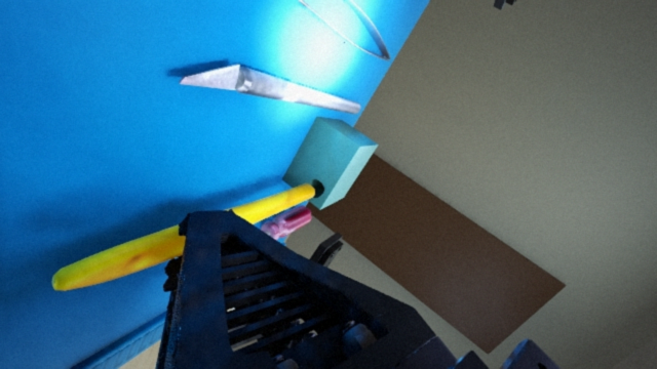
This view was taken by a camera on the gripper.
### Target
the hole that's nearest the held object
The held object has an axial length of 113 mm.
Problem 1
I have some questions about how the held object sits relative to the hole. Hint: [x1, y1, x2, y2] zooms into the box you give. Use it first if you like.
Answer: [250, 120, 360, 230]
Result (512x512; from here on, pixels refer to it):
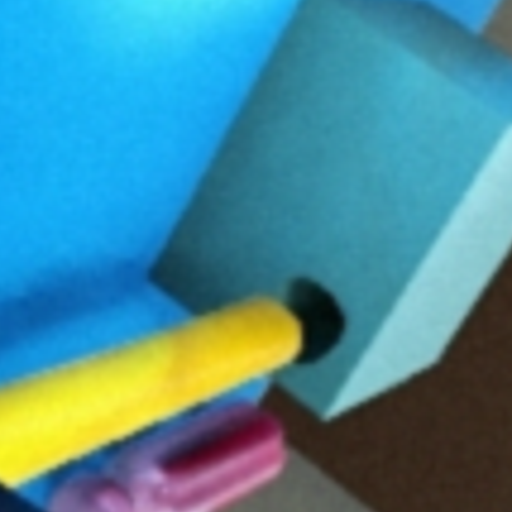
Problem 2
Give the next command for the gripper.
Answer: Tilt the held object's rear end 10° toward the camera, pivoting on its leading end. Then slide it straight in.
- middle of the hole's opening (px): (302, 320)
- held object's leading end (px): (280, 326)
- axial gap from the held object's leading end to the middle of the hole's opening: 6.4 mm
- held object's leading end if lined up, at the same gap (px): (279, 328)
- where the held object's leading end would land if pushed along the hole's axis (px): (303, 318)
